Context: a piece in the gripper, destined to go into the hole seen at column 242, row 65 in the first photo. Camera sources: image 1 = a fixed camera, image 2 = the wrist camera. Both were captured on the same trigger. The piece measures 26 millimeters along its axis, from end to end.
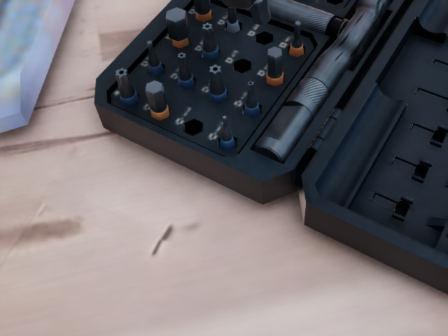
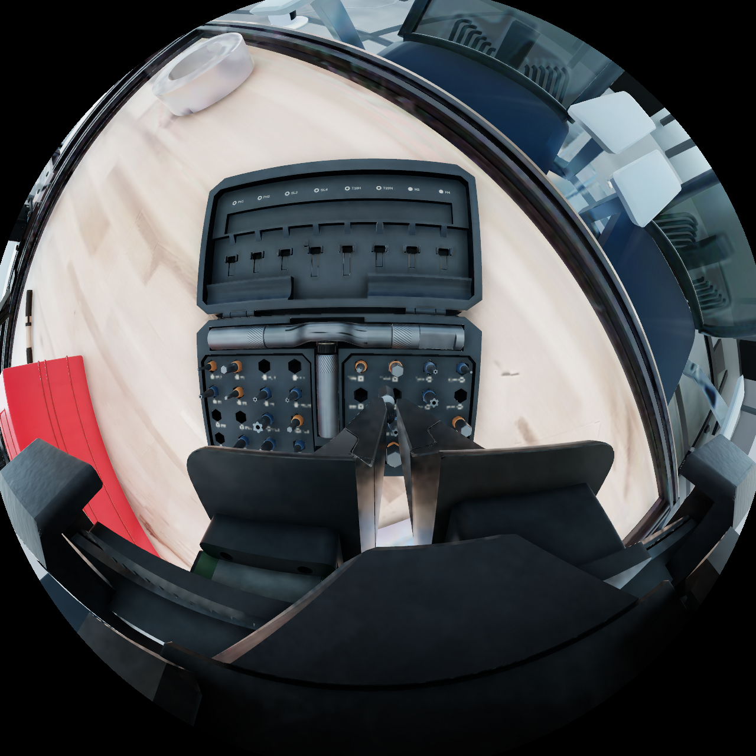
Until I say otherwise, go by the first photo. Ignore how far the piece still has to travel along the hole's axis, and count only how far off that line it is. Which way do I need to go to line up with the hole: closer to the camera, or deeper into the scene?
Closer to the camera.
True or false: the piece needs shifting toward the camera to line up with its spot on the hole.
True
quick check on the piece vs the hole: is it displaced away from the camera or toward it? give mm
away from the camera, 1.4 mm
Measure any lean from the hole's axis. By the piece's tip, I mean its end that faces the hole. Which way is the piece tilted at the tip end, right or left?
Right
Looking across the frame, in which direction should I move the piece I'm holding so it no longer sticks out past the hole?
To the left.
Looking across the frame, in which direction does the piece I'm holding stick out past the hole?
To the right.
